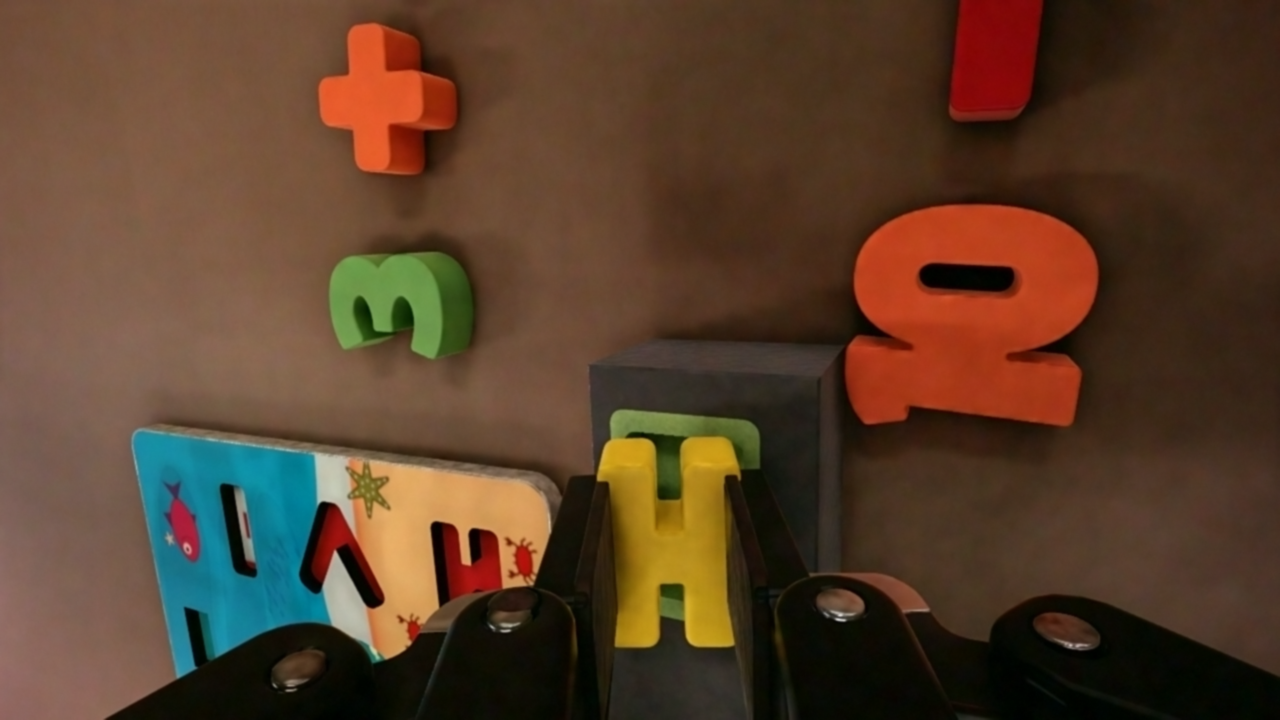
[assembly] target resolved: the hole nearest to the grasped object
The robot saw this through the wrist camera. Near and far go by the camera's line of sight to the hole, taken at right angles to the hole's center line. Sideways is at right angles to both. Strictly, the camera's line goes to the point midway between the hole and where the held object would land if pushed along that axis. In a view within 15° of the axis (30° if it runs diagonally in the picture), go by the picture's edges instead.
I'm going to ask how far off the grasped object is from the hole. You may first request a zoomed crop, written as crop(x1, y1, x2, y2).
crop(490, 270, 860, 640)
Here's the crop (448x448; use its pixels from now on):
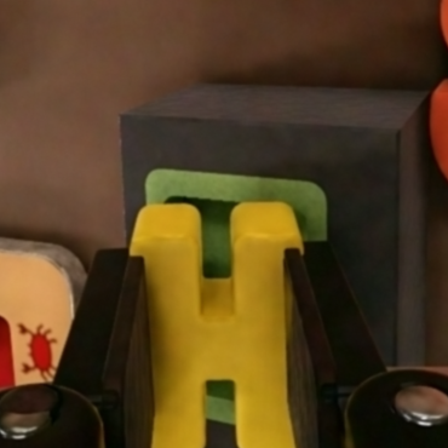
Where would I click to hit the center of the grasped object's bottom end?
(217, 306)
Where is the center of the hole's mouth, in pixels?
(234, 304)
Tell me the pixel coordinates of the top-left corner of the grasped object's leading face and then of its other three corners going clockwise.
(137, 203), (293, 200), (294, 403), (147, 405)
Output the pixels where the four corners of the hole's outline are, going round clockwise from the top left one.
(162, 194), (306, 208), (308, 416), (170, 387)
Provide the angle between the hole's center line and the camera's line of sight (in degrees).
32.2 deg
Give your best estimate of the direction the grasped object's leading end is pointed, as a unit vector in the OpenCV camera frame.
[0.03, -0.21, 0.98]
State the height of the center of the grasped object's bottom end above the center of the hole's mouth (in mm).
5.9 mm
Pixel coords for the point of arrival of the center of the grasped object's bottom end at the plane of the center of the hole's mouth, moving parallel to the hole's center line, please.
(232, 290)
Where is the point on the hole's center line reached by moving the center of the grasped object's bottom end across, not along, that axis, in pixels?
(220, 320)
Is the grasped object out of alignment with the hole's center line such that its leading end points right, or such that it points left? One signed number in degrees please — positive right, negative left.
-18.2
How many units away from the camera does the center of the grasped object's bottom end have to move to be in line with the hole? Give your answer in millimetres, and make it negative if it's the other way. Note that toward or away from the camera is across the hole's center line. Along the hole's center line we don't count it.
1.5
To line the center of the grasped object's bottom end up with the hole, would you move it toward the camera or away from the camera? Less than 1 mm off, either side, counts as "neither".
away
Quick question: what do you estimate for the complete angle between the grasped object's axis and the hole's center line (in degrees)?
22.4 deg
